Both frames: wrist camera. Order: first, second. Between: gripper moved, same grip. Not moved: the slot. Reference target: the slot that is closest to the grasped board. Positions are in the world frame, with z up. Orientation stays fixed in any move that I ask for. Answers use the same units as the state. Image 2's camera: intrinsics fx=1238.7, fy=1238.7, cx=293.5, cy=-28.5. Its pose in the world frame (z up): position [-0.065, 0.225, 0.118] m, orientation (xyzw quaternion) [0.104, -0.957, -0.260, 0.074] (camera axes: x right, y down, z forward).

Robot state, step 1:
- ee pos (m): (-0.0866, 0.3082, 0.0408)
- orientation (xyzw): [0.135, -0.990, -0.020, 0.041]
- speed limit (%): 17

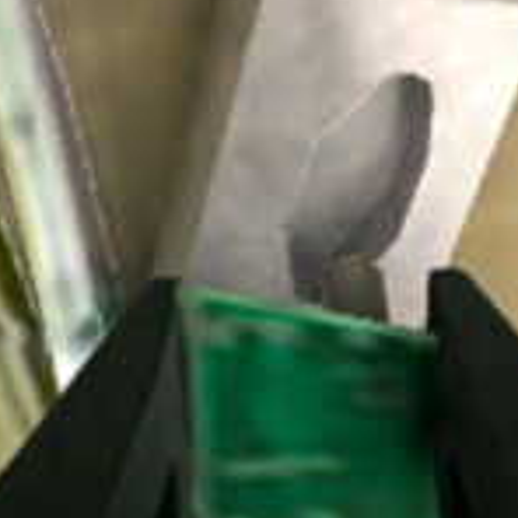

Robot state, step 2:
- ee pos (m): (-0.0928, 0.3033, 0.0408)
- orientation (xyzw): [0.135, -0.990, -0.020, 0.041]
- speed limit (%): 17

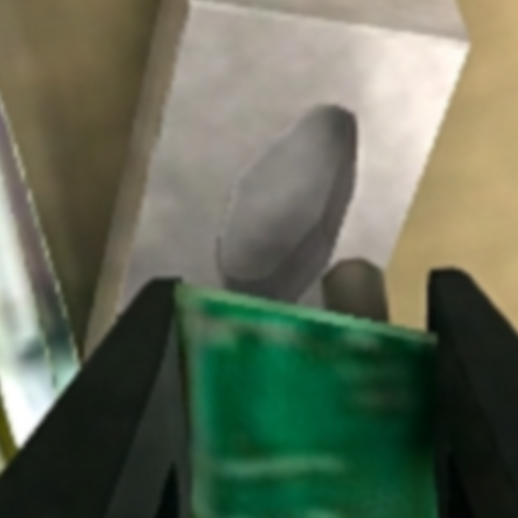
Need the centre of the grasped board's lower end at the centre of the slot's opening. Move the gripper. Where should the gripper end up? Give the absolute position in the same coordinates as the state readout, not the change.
(-0.0905, 0.2986, 0.0270)
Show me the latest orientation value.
[0.135, -0.990, -0.020, 0.041]
